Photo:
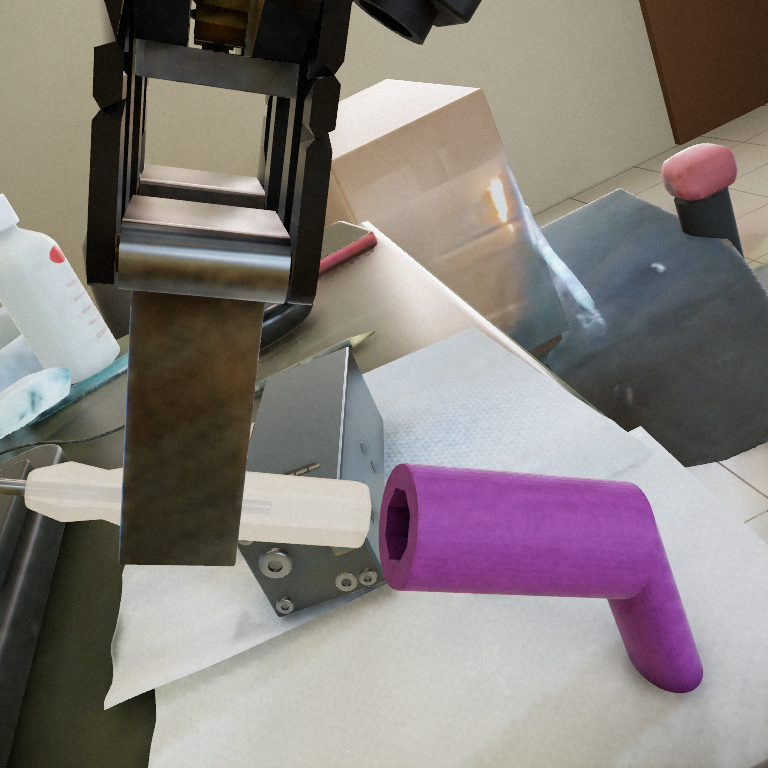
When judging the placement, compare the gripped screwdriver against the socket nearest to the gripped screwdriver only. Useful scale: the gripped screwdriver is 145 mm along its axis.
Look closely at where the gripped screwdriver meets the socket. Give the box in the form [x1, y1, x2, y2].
[210, 410, 420, 620]
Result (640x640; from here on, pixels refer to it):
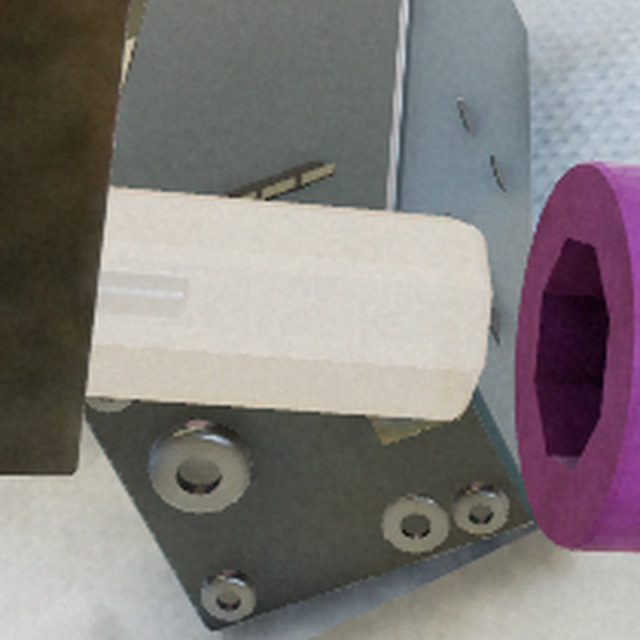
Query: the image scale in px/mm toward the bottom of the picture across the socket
13.3
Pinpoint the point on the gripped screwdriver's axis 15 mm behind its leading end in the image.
[278, 303]
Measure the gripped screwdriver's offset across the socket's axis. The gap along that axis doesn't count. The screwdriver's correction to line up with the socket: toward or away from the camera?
Toward
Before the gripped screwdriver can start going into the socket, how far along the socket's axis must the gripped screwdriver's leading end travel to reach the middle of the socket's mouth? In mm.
7.4 mm
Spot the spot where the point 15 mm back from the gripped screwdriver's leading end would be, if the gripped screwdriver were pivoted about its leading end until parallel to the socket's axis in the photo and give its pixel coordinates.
[278, 306]
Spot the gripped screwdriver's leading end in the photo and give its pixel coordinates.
[470, 318]
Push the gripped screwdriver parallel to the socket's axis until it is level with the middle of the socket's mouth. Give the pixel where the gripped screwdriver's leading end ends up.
[561, 324]
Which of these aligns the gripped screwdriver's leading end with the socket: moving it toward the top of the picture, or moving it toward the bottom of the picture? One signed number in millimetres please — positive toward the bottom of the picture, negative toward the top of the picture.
2.0
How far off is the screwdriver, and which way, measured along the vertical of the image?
2.0 mm toward the top
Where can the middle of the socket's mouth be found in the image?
[570, 352]
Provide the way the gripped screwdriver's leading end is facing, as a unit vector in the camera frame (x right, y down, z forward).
[0.96, 0.12, 0.26]
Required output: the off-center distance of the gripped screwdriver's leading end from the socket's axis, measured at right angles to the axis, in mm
3.3
